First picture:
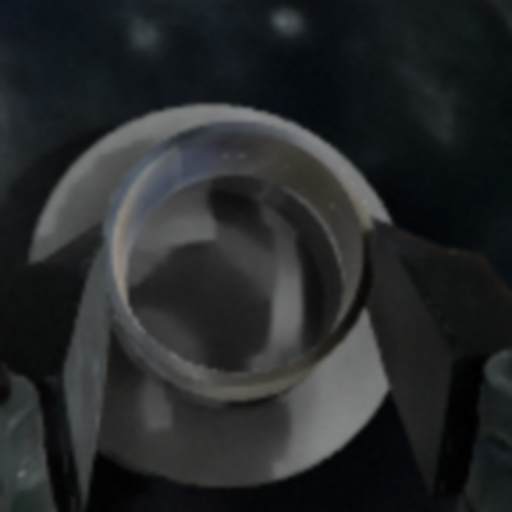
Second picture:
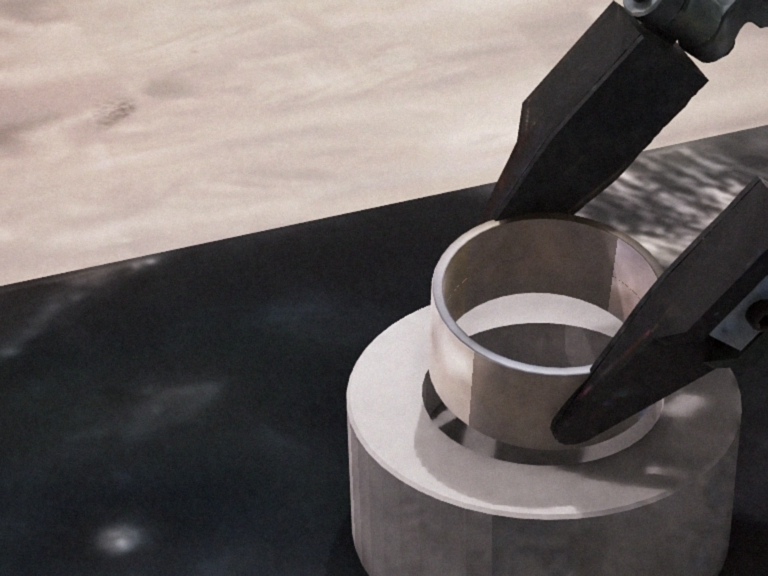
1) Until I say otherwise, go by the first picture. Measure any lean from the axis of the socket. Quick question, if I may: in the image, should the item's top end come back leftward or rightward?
It should come back 10.0° rightward.
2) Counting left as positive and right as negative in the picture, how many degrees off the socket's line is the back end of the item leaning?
10.0°
